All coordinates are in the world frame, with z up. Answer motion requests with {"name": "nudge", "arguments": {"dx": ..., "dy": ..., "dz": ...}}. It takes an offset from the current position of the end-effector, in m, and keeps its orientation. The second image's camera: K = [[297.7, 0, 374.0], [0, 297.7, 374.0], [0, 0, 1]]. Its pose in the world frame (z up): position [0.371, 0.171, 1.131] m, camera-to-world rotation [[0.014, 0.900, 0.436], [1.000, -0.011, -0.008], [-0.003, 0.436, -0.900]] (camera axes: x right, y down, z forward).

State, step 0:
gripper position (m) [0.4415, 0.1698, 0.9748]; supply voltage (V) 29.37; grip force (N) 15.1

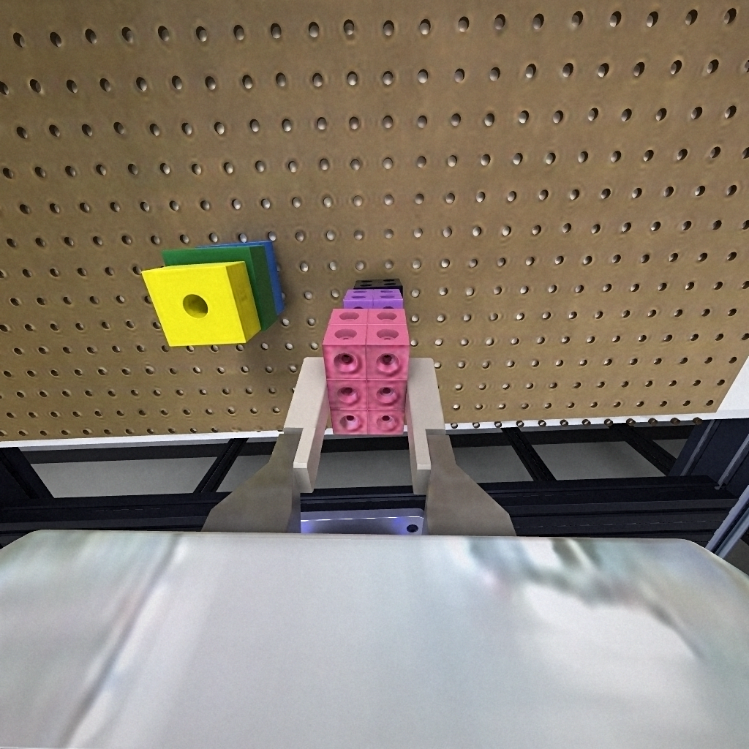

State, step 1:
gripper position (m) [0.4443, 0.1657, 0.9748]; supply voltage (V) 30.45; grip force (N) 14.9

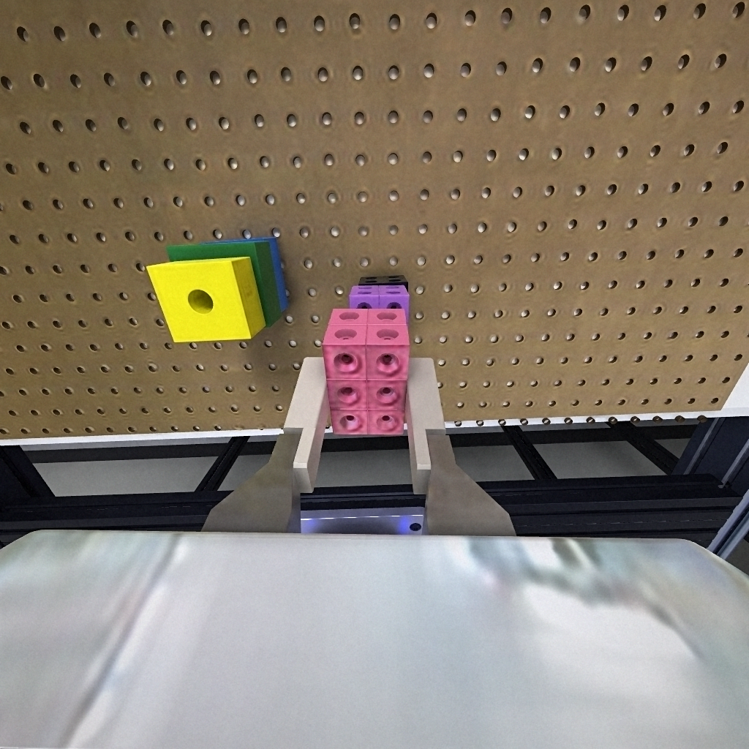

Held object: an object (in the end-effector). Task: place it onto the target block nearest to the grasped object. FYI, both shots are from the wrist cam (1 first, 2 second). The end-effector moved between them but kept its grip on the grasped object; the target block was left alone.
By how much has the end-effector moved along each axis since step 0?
[0.0028, -0.0041, 0.0000]
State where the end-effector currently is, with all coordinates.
[0.4443, 0.1657, 0.9748]
